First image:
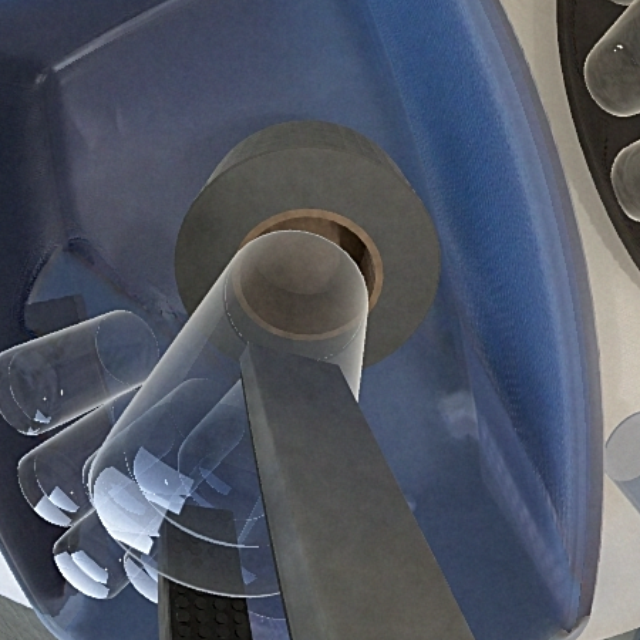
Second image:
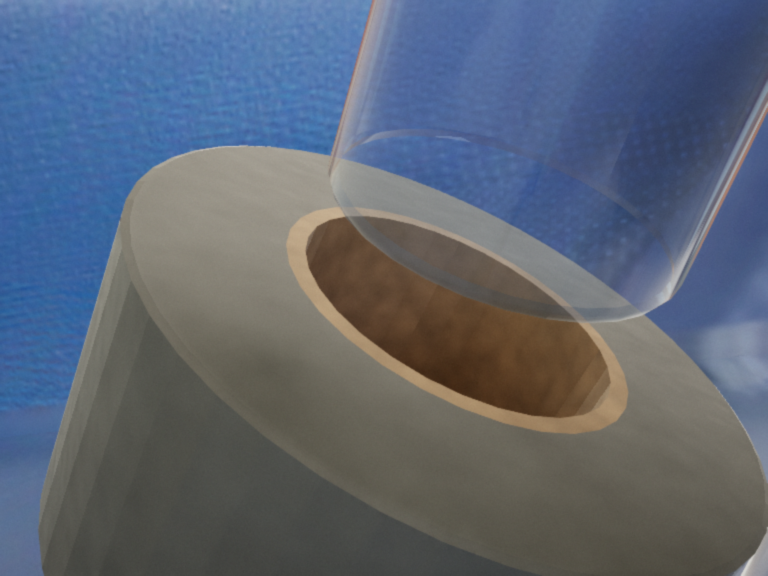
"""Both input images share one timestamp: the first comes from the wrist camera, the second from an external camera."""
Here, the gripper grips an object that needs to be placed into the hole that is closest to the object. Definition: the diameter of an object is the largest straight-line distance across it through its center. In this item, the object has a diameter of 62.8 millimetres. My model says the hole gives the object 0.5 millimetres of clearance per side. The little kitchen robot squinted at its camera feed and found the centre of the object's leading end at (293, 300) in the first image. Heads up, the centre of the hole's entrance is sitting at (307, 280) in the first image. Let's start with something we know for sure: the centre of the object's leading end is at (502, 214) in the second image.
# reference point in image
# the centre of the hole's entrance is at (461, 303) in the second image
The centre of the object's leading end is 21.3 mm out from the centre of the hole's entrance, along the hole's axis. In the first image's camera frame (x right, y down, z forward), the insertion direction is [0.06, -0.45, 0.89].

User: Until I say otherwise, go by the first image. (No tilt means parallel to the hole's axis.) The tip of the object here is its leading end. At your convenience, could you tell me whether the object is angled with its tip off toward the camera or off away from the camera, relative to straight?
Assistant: Away
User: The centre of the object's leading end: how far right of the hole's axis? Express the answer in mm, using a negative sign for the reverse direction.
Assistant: -5.8
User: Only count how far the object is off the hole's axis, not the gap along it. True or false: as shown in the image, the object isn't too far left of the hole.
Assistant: False
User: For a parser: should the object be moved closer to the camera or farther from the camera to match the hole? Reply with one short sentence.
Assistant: It should be moved farther from the camera.
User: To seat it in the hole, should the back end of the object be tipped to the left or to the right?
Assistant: right
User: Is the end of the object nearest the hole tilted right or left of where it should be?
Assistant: right
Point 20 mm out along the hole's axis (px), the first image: (307, 303)
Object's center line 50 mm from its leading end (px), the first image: (270, 362)
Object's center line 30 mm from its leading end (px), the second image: (566, 45)
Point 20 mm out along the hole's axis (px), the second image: (509, 214)
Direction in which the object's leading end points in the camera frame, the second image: [-0.24, 0.81, 0.54]
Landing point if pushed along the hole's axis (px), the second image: (449, 311)
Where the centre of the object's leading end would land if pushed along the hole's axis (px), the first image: (295, 276)
